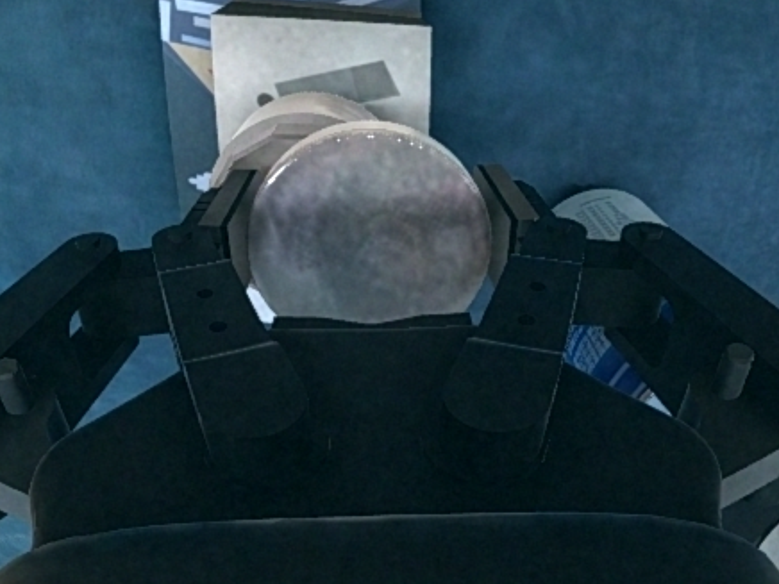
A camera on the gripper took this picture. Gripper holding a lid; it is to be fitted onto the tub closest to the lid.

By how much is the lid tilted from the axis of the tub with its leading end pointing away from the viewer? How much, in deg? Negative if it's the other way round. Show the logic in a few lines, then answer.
If it were straight, the lid would be seen about 27° from end-on
It's seen about 22° from end-on
Its back end leans 27 - 22 = 5° toward the viewer, so its leading end points away from the viewer
So: 5
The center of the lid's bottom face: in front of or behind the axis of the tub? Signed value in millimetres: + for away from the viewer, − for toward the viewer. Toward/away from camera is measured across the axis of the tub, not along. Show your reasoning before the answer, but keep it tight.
Leading end at [368, 232], tub at [301, 226]
Gap along the axis ≈ 4.6 mm
Pushed straight on, it lands at [368, 224]
Its miss has a component of 10.1 px toward the viewer
Scale that way ≈ 3.4 px/mm
Offset = 10.1 / 3.4 = 3.0 mm
So: -3.0
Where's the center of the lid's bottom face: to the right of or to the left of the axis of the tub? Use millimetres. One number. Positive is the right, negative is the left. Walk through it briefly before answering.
Leading end at [368, 232], tub at [301, 226]
Gap along the axis ≈ 4.6 mm
Pushed straight on, it lands at [368, 224]
Its miss has a component of 66.0 px to the right
Scale that way ≈ 3.84 px/mm
Offset = 66.0 / 3.84 = 17.2 mm
So: 17.2
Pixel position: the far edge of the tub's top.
[294, 307]
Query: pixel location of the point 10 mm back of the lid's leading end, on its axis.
[368, 248]
